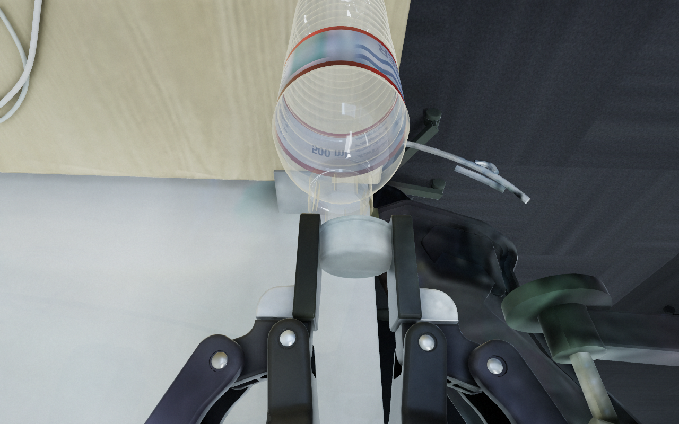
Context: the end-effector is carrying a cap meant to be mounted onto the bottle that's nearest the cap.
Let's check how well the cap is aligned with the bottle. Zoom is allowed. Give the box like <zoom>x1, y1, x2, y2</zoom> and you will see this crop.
<zoom>290, 140, 460, 310</zoom>
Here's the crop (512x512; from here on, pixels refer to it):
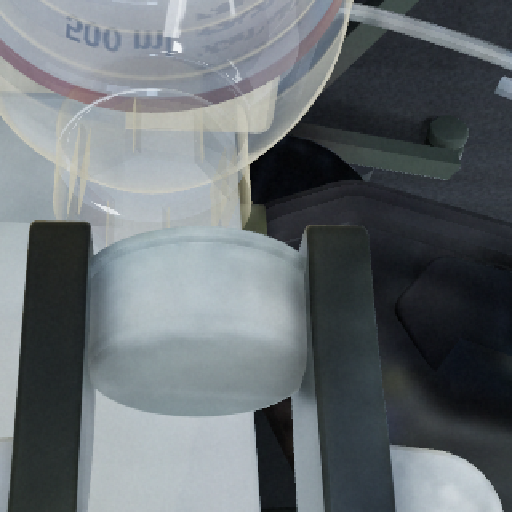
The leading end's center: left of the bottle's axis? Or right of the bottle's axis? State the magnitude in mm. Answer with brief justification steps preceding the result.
Leading end at (196, 285), bottle at (152, 208)
Gap along the axis ≈ 10.0 mm
Pushed straight on, it lands at (194, 224)
Its miss has a component of 42.2 px right
Scale that way ≈ 7.81 px/mm
Offset = 42.2 / 7.81 = 5.4 mm
Final answer: right, 5.4 mm
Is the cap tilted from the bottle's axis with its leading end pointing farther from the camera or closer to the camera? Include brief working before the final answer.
If it were straight, the cap would be seen about 52° from end-on
It's seen about 62° from end-on
Its rear end leans 62 - 52 = 10° farther from the camera, so its leading end points closer to the camera
Final answer: closer
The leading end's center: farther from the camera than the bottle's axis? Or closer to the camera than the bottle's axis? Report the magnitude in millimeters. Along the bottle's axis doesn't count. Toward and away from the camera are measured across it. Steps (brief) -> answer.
Leading end at (196, 285), bottle at (152, 208)
Gap along the axis ≈ 10.0 mm
Pushed straight on, it lands at (194, 224)
Its miss has a component of 17.2 px farther from the camera
Scale that way ≈ 5.15 px/mm
Offset = 17.2 / 5.15 = 3.3 mm
Final answer: farther, 3.3 mm
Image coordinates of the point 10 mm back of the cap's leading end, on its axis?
(197, 360)
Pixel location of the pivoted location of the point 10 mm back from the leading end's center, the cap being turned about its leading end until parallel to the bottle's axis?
(199, 353)
